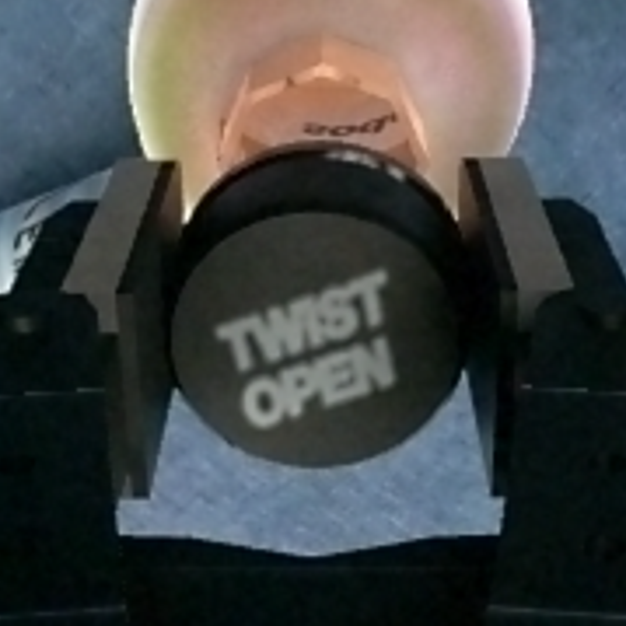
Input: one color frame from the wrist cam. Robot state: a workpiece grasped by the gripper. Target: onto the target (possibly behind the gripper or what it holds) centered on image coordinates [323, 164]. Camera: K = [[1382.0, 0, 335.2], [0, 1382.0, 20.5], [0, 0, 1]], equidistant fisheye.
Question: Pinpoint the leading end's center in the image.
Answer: [321, 278]

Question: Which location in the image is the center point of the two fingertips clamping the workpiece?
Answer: [321, 260]

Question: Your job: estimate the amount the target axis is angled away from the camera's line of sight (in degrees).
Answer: 22

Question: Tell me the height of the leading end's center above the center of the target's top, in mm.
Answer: 26.9

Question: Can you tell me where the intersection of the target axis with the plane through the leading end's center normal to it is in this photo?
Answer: [322, 254]

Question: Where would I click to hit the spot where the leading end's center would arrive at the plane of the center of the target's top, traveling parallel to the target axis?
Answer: [322, 185]

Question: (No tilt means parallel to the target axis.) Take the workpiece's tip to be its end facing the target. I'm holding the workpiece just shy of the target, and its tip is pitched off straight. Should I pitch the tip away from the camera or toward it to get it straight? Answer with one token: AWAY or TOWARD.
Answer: TOWARD

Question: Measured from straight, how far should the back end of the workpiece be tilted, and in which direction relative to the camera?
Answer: 3°, away from the camera

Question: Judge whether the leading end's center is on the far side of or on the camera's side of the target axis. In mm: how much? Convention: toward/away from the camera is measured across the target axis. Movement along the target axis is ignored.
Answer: 3.0 mm to the far side

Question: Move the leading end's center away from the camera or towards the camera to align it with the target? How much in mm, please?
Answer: 3.0 mm towards
